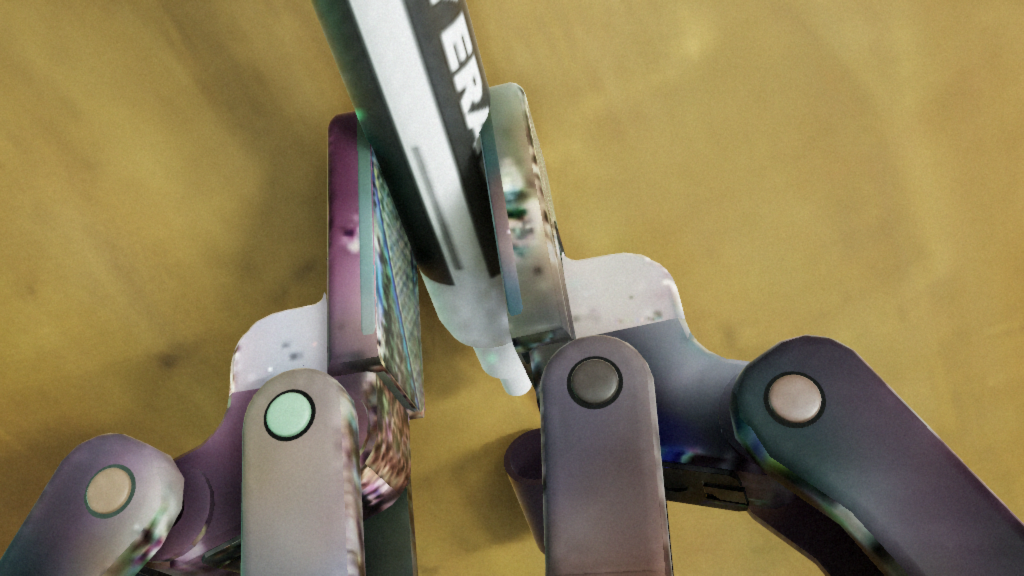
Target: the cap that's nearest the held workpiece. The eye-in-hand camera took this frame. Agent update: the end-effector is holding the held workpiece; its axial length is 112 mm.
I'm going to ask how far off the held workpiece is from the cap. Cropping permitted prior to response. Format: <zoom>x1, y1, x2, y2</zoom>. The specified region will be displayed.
<zoom>330, 216, 690, 576</zoom>
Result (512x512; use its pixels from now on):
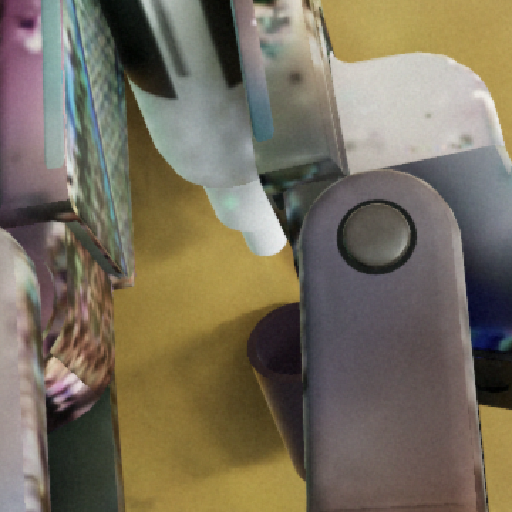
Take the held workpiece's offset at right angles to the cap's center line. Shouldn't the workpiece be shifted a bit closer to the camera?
No
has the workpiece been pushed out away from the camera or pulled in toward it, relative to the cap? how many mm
pulled in toward the camera, 3.6 mm
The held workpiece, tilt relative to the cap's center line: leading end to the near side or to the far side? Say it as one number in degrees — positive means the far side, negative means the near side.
8.8
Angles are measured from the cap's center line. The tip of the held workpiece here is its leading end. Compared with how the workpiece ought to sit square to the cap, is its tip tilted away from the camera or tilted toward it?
Away from the camera
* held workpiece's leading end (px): (267, 239)
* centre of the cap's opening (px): (297, 340)
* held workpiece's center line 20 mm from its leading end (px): (232, 135)
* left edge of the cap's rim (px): (257, 354)
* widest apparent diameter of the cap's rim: 86 px
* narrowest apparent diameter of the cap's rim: 64 px
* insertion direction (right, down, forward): [0.23, 0.77, 0.60]
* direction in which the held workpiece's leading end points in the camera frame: [0.20, 0.67, 0.72]
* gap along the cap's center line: 23.1 mm
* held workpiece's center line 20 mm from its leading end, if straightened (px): (227, 118)
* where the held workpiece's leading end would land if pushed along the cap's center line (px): (306, 359)
